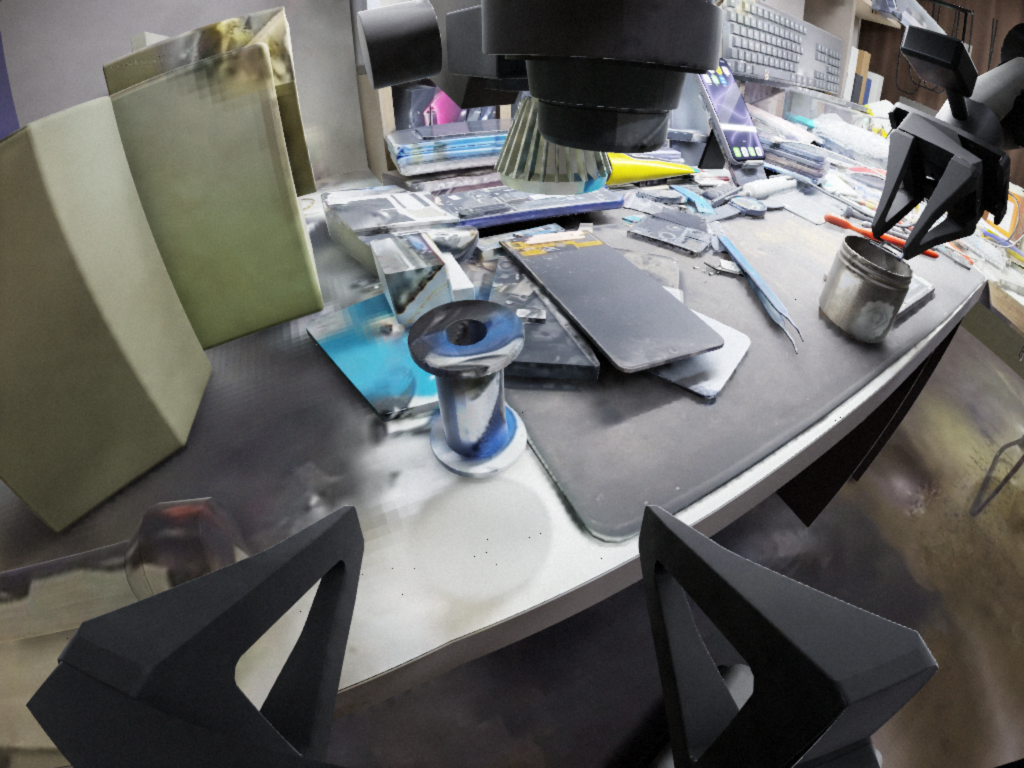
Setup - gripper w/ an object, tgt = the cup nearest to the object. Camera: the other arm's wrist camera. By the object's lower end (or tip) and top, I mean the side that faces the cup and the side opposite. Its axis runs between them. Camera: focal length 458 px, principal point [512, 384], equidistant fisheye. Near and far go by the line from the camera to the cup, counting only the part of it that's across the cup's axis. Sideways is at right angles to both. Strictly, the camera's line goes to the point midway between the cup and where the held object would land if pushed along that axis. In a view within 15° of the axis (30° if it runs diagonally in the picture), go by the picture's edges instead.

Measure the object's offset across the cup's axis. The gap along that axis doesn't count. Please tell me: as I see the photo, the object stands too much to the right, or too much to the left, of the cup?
Too much to the right
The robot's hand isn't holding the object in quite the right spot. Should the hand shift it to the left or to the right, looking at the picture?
It should shift it to the left.
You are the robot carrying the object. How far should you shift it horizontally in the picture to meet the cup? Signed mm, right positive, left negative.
-5.2 mm
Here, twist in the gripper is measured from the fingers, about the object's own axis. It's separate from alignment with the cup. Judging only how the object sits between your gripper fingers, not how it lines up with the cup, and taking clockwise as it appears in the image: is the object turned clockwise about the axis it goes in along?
No
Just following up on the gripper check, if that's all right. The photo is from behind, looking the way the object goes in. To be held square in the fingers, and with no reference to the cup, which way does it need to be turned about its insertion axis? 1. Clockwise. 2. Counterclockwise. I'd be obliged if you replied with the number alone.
1
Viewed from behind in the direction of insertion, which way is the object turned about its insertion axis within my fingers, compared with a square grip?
Anticlockwise
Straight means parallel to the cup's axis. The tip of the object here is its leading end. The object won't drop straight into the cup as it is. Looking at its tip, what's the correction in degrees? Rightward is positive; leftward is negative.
-5°
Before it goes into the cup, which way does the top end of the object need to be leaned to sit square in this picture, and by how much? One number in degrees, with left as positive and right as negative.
-5°
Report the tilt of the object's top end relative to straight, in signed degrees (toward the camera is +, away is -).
+12°
